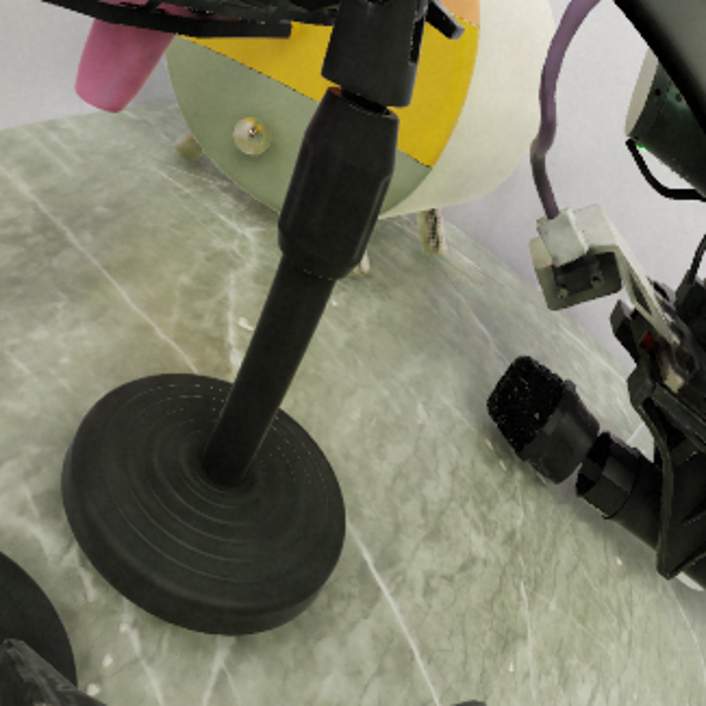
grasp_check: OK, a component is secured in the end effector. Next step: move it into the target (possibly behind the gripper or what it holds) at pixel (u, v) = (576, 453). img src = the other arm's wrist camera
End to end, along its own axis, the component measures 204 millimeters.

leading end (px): x=592, y=463
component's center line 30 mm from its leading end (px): x=632, y=491
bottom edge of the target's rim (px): x=554, y=483
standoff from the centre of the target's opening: 9.9 mm
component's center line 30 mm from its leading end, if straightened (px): x=627, y=503
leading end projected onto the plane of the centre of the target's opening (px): x=580, y=450
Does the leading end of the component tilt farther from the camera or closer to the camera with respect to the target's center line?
closer
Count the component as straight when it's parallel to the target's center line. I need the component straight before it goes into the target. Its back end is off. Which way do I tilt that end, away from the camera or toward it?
Toward the camera.
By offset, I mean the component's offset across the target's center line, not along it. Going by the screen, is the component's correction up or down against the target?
The correction is down on the screen.
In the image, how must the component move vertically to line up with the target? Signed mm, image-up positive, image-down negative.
-2.5 mm
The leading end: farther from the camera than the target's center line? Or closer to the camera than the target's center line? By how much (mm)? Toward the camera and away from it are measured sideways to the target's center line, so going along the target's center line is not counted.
Can't tell exactly from this view: probably between 17.0 mm closer and 5.0 mm farther. A closer look or another angle would help.
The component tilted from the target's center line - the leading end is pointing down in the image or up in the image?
down
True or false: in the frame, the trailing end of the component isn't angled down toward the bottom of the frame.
True
